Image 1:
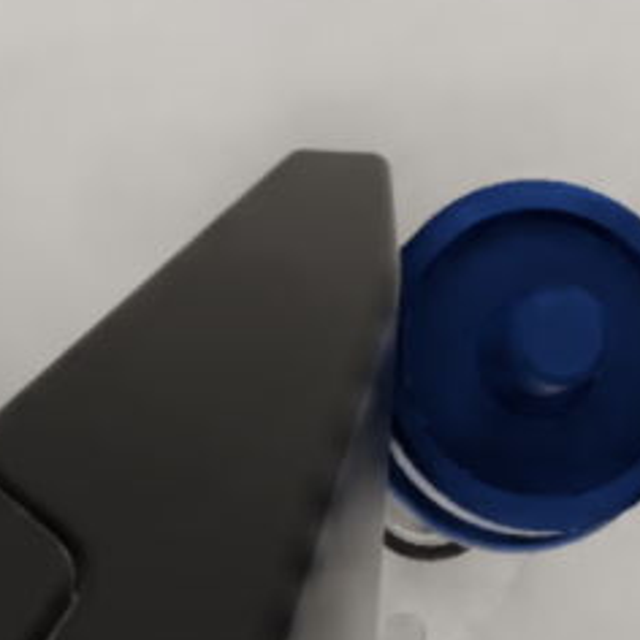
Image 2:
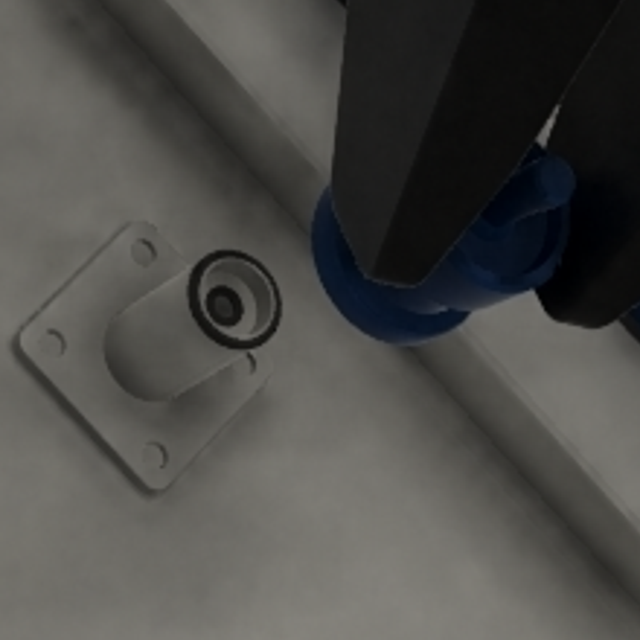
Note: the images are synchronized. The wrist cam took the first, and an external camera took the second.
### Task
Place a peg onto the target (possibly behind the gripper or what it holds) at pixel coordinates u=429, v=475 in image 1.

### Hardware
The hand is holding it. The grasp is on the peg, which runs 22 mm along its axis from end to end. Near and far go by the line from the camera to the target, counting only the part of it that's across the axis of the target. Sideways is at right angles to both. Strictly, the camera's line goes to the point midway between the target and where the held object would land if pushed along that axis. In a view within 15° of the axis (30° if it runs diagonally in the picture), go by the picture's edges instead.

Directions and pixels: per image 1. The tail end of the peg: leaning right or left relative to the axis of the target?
Left
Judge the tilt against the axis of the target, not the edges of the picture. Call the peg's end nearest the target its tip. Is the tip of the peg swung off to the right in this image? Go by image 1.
Yes.
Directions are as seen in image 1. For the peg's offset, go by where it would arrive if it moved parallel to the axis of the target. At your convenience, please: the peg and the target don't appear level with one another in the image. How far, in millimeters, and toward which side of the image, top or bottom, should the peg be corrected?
Toward the bottom, 4.3 mm
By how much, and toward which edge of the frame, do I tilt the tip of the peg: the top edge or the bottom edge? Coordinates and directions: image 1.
3° toward the top edge
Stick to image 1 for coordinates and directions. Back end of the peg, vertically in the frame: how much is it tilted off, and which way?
3°, up
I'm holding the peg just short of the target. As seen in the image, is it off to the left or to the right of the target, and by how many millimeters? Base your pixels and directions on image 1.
To the right, 0.6 mm
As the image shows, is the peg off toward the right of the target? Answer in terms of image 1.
Yes
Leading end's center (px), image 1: (507, 379)
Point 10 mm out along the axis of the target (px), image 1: (453, 478)
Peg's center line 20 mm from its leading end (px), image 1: (555, 337)
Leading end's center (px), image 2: (388, 253)
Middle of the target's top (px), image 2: (237, 298)
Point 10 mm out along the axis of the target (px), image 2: (298, 260)
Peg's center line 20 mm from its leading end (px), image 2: (541, 186)
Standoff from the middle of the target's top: 24.9 mm
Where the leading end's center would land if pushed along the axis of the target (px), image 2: (232, 348)
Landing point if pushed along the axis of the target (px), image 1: (439, 389)
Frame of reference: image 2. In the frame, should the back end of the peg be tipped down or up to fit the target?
up
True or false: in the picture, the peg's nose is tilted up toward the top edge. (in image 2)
True
